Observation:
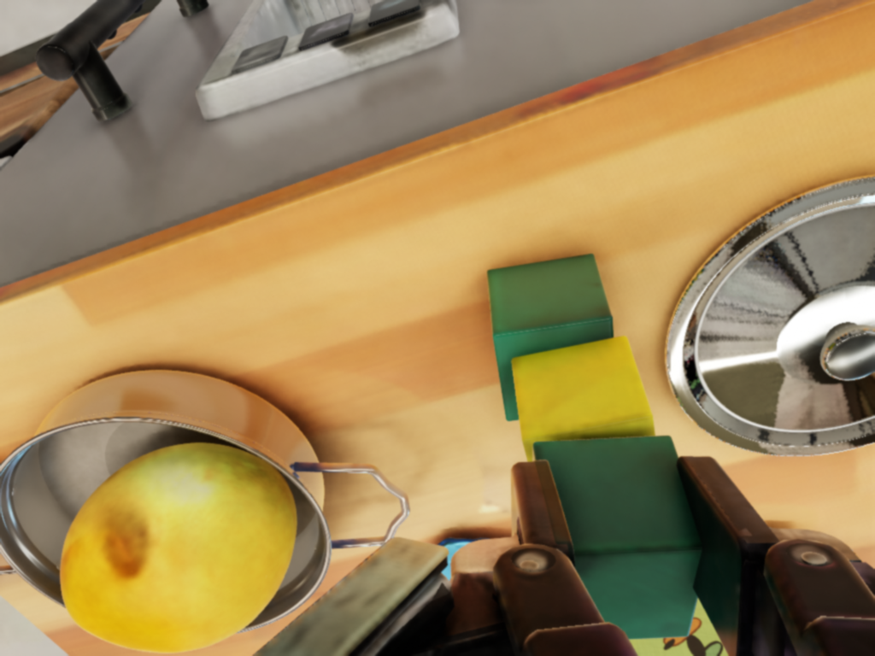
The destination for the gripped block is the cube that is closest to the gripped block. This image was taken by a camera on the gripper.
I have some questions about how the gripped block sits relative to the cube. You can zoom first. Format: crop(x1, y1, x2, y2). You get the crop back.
crop(390, 326, 720, 656)
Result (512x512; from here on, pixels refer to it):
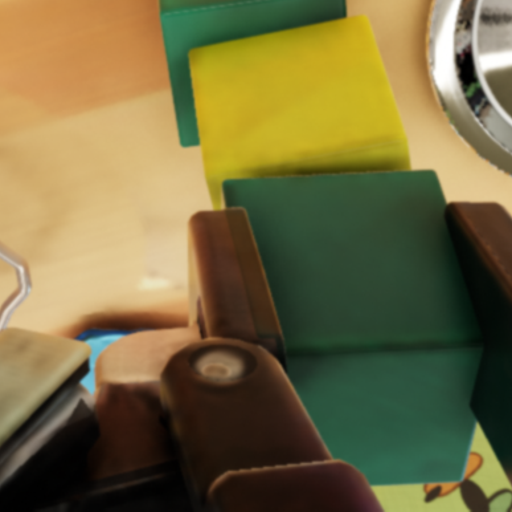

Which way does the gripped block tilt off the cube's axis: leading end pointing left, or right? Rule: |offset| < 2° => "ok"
ok

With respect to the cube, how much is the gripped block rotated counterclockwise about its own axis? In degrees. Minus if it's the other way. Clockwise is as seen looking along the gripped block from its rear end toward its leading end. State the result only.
-10

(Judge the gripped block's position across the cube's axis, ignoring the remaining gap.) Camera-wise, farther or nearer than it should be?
Nearer

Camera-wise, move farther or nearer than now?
Farther

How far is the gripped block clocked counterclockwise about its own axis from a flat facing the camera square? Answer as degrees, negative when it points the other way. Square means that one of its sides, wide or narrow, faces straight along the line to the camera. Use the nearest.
-13

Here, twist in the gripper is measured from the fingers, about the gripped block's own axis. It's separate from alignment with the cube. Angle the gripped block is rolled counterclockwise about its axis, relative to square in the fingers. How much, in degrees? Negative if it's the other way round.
1

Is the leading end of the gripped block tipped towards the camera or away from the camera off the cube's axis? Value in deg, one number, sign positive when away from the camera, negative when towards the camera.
0

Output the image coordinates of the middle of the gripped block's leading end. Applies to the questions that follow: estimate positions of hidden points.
(321, 245)

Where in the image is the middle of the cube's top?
(320, 232)

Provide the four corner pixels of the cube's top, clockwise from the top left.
(205, 174), (411, 138), (426, 286), (239, 316)

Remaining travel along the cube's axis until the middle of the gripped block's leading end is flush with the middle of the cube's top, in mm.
4.7 mm

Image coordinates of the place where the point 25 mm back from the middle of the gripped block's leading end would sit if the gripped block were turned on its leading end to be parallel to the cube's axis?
(354, 394)

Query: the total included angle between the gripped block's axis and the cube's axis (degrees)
1°
